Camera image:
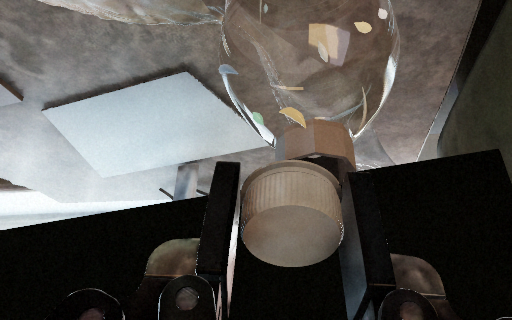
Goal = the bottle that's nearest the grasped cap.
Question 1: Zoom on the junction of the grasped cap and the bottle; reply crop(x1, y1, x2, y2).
crop(190, 70, 410, 290)
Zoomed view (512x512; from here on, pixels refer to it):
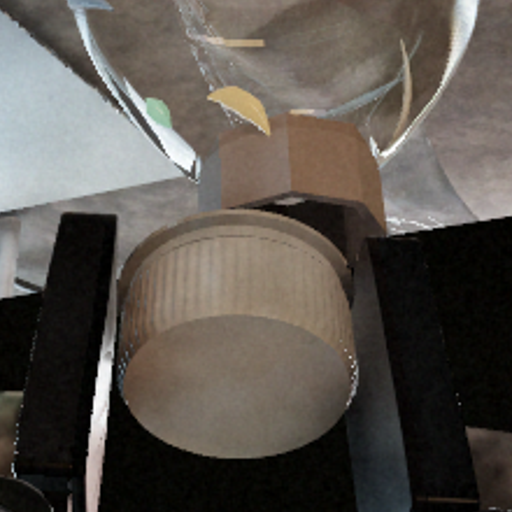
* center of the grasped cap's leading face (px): [234, 296]
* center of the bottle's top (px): [292, 240]
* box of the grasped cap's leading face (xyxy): [118, 207, 354, 372]
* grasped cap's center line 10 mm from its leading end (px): [235, 355]
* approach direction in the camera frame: [0.01, -0.86, 0.51]
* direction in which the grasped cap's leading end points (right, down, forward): [0.05, -0.65, 0.75]
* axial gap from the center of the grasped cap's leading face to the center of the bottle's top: 7 mm
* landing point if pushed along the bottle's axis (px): [233, 248]

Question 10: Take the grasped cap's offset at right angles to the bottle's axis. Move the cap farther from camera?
No

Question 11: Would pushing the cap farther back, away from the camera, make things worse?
Yes

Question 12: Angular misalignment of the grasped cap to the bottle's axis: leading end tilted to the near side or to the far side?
far side
